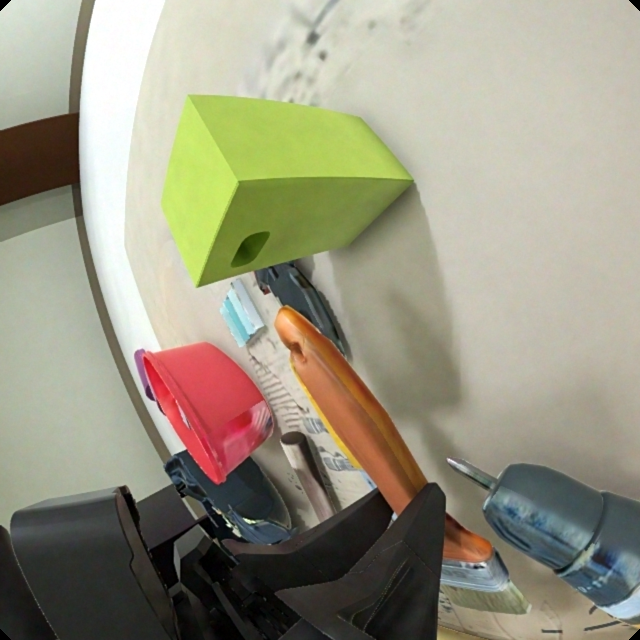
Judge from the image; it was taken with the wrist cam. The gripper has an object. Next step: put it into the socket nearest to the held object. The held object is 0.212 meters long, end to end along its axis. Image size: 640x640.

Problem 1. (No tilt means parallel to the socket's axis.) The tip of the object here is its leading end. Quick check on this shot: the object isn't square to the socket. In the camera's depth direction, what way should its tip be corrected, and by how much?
Away from the camera, 3°
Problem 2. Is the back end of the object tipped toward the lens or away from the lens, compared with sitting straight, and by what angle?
Away from the lens, 3°
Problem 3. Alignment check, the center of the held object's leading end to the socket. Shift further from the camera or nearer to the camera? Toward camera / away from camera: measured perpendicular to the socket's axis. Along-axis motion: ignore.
nearer
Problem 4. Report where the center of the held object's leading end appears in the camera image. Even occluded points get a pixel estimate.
(281, 308)
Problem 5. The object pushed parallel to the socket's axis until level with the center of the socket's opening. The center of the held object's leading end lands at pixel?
(252, 256)
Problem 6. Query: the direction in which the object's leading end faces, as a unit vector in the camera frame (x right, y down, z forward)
[-0.55, -0.83, 0.06]
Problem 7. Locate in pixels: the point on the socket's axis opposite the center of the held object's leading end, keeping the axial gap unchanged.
(279, 305)
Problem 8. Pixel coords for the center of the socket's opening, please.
(249, 250)
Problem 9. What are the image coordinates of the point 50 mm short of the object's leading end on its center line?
(352, 415)
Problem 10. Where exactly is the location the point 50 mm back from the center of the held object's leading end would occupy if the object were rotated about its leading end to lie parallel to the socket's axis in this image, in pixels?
(346, 420)
